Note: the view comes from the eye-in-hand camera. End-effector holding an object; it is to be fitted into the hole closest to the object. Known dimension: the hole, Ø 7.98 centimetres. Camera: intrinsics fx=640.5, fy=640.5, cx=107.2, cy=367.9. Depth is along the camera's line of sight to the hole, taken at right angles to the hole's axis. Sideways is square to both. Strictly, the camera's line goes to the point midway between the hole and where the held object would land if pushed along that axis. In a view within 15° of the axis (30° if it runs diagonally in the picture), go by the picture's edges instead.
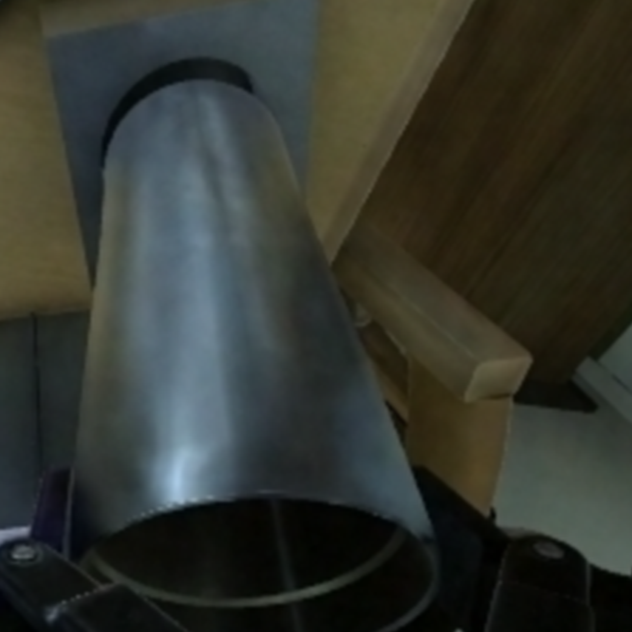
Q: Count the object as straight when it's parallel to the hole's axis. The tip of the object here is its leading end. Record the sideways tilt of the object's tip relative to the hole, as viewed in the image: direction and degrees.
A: Right, 10.3°
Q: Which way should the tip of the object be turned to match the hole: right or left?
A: Left
